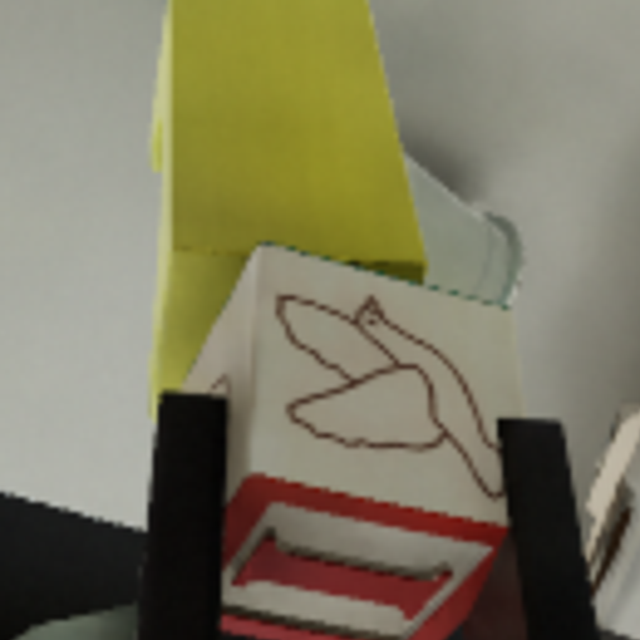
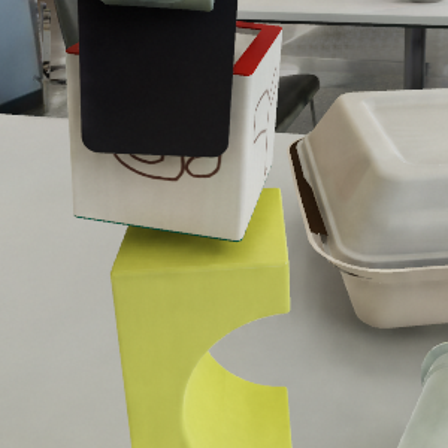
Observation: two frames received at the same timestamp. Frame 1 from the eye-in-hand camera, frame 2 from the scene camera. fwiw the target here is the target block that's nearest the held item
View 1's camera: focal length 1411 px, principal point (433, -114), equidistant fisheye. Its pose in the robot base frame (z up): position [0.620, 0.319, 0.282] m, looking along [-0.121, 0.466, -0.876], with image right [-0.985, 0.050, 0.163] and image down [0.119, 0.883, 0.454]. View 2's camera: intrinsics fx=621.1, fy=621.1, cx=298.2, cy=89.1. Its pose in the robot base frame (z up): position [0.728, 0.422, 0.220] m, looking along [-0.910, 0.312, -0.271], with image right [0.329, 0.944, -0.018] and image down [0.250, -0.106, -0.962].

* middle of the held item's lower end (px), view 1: (339, 356)
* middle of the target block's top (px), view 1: (284, 350)
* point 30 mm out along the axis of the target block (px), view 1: (309, 555)
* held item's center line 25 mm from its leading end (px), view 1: (341, 542)
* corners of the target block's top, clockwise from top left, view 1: (170, 248), (431, 264), (383, 435), (148, 425)
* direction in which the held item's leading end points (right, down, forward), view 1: [-0.05, -0.52, 0.85]
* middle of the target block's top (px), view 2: (205, 223)
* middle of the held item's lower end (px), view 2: (182, 187)
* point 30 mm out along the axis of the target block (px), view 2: (195, 66)
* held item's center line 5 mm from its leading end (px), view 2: (183, 164)
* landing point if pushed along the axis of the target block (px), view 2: (184, 211)
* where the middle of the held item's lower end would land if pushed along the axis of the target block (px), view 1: (334, 325)

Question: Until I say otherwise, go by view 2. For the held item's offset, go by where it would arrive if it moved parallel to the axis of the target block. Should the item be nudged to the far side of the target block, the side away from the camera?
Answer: No

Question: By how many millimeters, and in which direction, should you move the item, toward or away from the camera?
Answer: 5.7 mm toward the camera

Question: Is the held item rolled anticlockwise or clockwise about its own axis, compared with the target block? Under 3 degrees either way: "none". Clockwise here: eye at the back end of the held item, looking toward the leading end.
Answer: clockwise

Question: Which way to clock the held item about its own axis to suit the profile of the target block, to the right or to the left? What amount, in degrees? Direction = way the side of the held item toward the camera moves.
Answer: right, 12 degrees

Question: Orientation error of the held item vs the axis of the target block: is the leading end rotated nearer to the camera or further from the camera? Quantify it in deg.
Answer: further, 6 degrees

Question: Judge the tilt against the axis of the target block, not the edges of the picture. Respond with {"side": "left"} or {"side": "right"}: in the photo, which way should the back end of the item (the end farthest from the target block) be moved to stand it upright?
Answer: {"side": "left"}

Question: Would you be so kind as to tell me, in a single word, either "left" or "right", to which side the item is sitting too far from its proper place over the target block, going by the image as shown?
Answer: left

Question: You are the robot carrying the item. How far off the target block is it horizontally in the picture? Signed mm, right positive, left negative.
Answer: -3.8 mm

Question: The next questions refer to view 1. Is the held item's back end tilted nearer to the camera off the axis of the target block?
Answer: no
